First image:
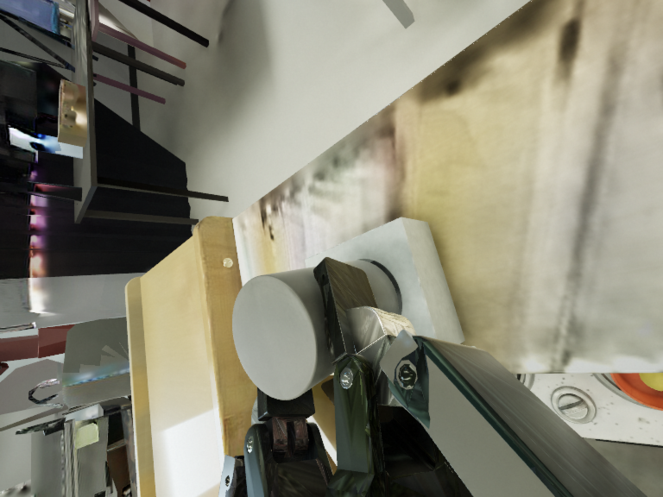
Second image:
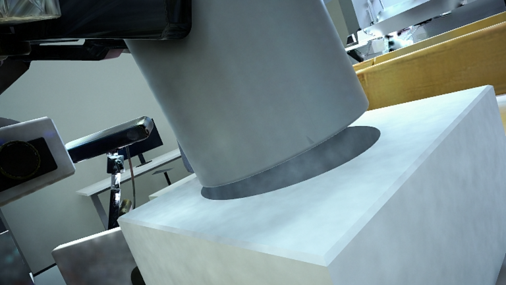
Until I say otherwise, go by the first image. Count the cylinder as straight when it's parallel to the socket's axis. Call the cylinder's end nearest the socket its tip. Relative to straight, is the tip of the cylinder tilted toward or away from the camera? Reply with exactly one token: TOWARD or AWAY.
AWAY
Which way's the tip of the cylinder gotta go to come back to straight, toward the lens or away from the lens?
Toward
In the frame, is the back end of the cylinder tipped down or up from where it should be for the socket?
down
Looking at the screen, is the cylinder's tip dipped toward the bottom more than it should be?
No
